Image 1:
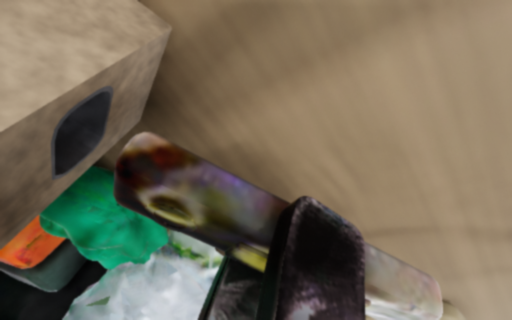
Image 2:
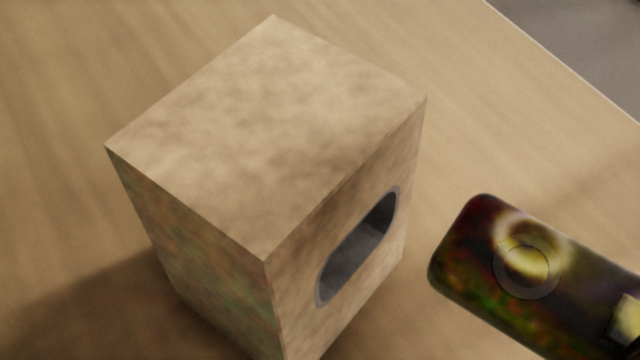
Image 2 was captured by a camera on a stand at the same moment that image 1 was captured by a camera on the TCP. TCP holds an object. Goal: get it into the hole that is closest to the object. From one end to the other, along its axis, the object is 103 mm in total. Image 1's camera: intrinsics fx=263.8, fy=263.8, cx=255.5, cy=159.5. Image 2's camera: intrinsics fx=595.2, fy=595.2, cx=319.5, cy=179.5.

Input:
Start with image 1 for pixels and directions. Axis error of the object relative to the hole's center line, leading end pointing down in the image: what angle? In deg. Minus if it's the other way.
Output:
6
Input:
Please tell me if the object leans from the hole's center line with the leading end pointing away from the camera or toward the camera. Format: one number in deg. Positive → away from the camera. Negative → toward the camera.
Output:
1
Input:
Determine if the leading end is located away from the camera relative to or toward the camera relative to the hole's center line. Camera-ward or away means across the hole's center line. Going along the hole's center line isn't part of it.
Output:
toward
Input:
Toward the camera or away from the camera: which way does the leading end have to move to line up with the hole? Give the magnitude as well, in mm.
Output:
away, 13.9 mm
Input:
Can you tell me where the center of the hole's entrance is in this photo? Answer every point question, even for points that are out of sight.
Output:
[83, 135]
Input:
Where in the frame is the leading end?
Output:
[122, 163]
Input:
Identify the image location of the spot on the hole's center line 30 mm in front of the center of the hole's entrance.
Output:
[169, 188]
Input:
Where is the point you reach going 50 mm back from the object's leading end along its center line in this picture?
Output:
[281, 240]
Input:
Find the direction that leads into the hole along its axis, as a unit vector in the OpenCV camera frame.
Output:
[-0.81, -0.56, -0.19]
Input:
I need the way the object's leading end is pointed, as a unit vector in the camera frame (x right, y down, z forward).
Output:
[-0.86, -0.46, -0.20]
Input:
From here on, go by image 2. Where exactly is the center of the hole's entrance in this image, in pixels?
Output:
[359, 246]
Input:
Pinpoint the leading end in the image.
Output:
[447, 232]
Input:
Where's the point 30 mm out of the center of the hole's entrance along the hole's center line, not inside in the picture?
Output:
[467, 317]
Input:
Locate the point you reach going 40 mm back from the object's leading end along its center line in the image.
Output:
[616, 331]
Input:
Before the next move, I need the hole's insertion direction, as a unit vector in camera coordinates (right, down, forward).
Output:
[-0.78, -0.49, 0.40]
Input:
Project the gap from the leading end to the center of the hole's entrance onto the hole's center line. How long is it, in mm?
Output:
16.5 mm
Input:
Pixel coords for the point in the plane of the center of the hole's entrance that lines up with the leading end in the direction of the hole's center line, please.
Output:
[388, 196]
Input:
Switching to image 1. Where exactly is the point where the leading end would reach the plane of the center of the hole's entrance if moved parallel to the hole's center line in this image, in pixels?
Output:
[62, 127]
